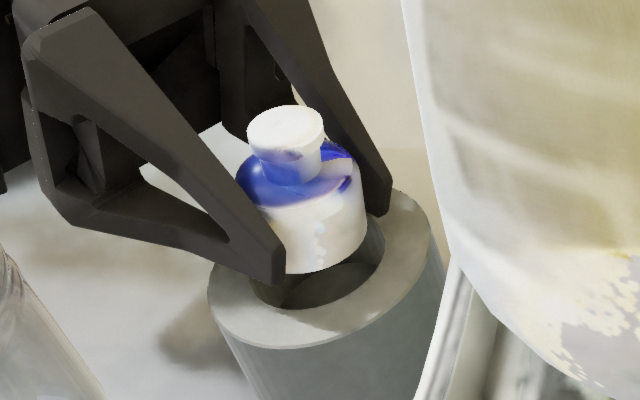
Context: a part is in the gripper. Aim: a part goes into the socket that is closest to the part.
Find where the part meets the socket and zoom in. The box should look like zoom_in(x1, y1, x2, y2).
zoom_in(220, 100, 500, 380)
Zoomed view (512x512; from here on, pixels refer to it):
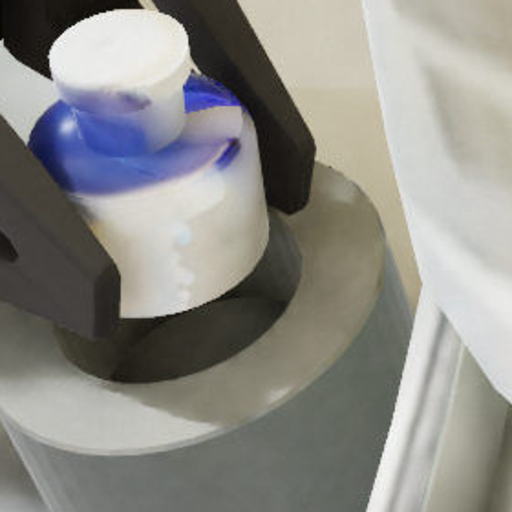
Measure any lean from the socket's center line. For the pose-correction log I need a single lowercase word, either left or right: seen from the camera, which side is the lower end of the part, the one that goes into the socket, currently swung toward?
left
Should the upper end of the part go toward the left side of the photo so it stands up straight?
Yes
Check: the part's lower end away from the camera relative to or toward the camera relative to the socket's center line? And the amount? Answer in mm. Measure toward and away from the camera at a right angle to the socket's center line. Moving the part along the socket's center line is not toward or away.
0 mm
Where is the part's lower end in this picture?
(154, 240)
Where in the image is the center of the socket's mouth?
(176, 288)
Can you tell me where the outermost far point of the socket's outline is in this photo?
(144, 215)
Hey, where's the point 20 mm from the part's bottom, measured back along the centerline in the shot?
(131, 128)
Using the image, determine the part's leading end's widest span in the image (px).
230
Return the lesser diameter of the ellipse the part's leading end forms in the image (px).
144
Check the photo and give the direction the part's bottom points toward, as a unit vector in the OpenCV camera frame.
[0.15, 0.77, 0.61]
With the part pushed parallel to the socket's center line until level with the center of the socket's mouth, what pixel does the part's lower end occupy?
(175, 287)
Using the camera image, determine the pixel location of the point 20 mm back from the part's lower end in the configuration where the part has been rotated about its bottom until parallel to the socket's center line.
(107, 133)
